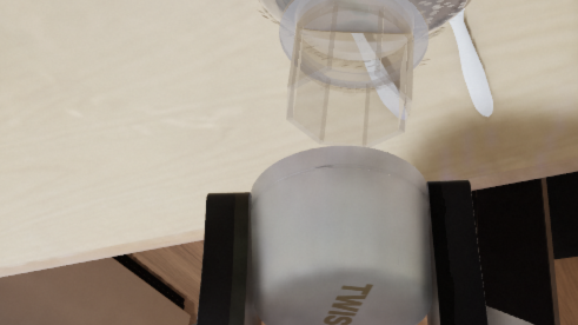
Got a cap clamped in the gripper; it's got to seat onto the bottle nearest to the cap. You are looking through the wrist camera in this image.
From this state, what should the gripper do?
Tilt the cap's tail end 6° to the left, pivoting on its leading end. Shift the cap 5 mm away from the viewer. Then guide it straight on.
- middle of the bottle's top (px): (348, 110)
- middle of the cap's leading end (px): (339, 200)
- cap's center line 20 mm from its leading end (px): (342, 300)
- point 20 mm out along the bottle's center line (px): (341, 191)
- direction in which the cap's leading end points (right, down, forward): [-0.03, -0.82, 0.58]
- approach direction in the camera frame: [0.07, -0.83, 0.56]
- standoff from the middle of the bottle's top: 25 mm
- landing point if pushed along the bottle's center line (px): (348, 93)
